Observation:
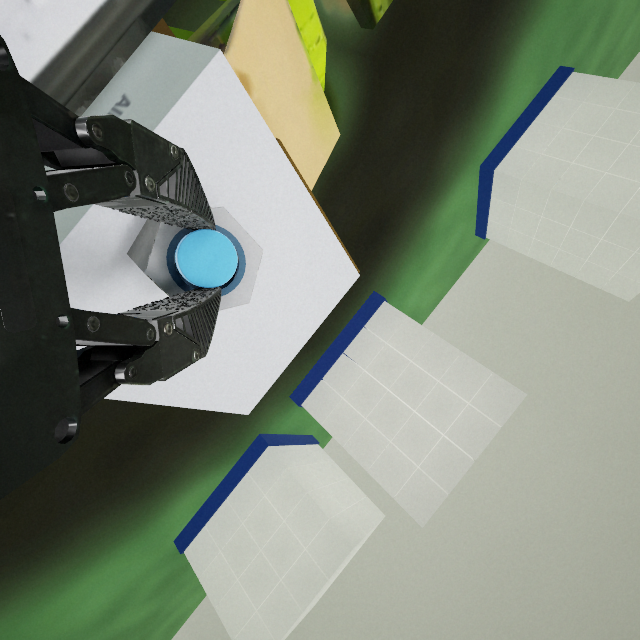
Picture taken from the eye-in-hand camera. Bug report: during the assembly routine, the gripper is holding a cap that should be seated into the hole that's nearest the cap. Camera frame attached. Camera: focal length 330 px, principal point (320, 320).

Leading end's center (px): (205, 259)
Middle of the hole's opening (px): (207, 260)
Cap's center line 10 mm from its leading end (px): (207, 259)
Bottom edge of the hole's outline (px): (207, 291)
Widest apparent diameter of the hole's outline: 66 px
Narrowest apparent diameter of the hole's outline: 60 px
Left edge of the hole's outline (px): (174, 258)
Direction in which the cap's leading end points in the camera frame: [-0.42, -0.16, 0.90]

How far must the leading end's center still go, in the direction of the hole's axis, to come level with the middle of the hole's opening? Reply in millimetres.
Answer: Unclear from nearly end-on: roughly 3 to 26 mm. A side view would settle it.
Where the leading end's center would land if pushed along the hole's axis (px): (204, 261)

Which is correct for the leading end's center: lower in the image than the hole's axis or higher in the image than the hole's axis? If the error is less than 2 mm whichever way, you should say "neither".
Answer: neither

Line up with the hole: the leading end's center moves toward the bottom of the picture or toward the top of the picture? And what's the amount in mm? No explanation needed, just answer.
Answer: 0.7 mm up

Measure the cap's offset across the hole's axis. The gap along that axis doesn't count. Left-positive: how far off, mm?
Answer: 1.8 mm

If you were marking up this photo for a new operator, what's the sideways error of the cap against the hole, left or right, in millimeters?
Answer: Left, 1.8 mm

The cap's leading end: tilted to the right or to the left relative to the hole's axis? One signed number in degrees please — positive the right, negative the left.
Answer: -3.0

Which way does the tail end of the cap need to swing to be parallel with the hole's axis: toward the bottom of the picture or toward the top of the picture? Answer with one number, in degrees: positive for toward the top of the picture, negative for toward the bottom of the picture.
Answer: 8.9

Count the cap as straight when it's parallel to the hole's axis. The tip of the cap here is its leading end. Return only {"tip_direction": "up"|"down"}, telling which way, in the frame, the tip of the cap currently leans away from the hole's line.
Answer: {"tip_direction": "up"}
